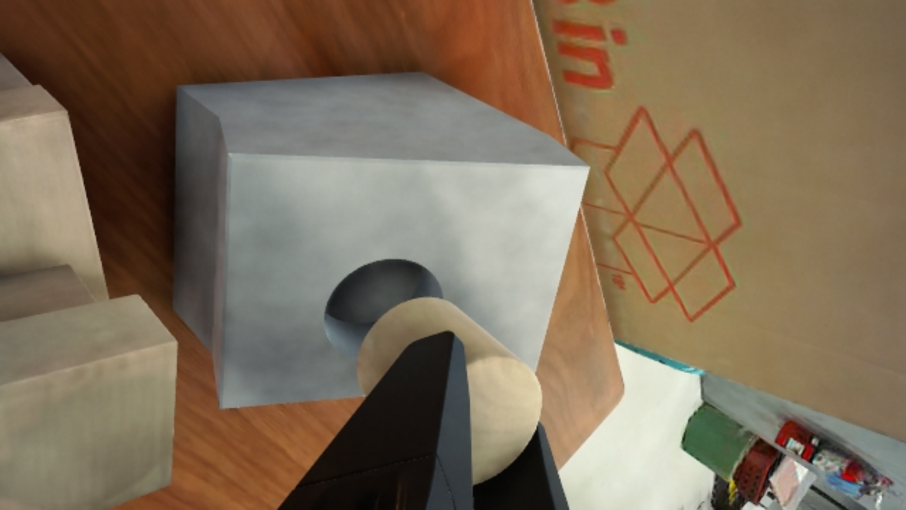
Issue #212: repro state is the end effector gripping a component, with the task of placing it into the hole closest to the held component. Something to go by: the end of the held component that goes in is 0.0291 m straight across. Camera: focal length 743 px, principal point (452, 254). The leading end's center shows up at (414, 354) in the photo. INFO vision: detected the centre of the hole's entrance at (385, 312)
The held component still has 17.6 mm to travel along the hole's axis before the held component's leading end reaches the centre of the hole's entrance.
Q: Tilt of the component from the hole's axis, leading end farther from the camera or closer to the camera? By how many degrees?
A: 3° farther
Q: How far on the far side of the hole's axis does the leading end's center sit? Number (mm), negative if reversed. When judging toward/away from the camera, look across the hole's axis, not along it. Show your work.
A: Leading end at (414, 354), hole at (385, 312)
Gap along the axis ≈ 17.6 mm
Pushed straight in, it lands at (394, 313)
Its miss has a component of 5.0 px farther from the camera
Scale that way ≈ 3.25 px/mm
Offset = 5.0 / 3.25 = 1.5 mm
Answer: 1.5
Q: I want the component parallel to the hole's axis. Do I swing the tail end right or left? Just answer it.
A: Left
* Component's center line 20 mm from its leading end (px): (457, 398)
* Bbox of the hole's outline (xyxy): [324, 258, 443, 362]
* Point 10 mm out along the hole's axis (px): (396, 335)
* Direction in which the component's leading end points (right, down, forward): [-0.48, -0.34, 0.81]
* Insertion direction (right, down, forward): [-0.33, -0.47, 0.81]
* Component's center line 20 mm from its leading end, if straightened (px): (443, 411)
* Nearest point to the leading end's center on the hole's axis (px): (405, 353)
